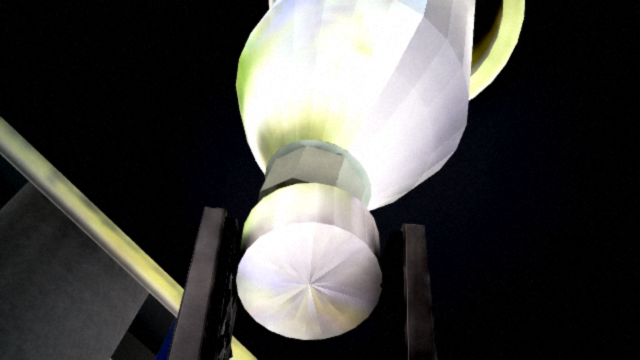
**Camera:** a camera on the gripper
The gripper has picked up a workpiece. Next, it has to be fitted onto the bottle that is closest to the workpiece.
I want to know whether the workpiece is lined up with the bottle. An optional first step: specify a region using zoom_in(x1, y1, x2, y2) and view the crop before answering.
zoom_in(190, 100, 450, 360)
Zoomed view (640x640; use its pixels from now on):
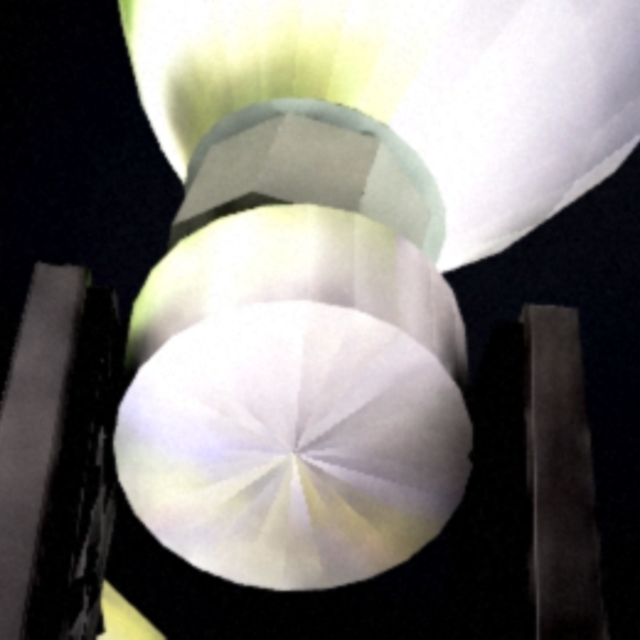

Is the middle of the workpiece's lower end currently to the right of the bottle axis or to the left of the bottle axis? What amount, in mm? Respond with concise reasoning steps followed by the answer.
Leading end at (297,337), bottle at (279,299)
Gap along the axis ≈ 5.2 mm
Pushed straight on, it lands at (310,299)
Its miss has a component of 29.3 px right
Scale that way ≈ 11.14 px/mm
Offset = 29.3 / 11.14 = 2.6 mm
Answer: Right, 2.6 mm

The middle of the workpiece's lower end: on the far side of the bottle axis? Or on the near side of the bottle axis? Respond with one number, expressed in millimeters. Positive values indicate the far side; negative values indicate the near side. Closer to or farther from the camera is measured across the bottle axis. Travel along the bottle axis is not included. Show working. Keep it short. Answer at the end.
Leading end at (297,337), bottle at (279,299)
Gap along the axis ≈ 5.2 mm
Pushed straight on, it lands at (310,299)
Its miss has a component of 10.6 px to the near side
Scale that way ≈ 8.25 px/mm
Offset = 10.6 / 8.25 = 1.3 mm
Answer: -1.3

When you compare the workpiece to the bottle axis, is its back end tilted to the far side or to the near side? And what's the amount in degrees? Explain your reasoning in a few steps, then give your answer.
Leading end at (297,337)
10 mm back along its center line: (295,405)
If it were straight, that would be at (268,417)
The difference has a component of 17.1 px to the near side
At about 8.56 px/mm, that's 17.1 / 8.56 = 2.0 mm
Its back end leans asin(2.0 / 10) = 12° that way, so its leading end points to the far side
Answer: Near side, 12°

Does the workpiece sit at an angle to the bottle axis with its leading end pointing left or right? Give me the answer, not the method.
Left

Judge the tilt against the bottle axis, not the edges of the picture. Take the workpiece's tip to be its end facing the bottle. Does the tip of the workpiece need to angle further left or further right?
Further right
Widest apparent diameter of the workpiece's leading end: 321 px
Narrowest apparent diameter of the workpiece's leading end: 268 px
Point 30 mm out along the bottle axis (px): (182,553)
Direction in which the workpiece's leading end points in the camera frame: [0.00, -0.47, 0.88]
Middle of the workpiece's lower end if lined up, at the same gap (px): (265,336)
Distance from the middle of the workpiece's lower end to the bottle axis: 2.9 mm
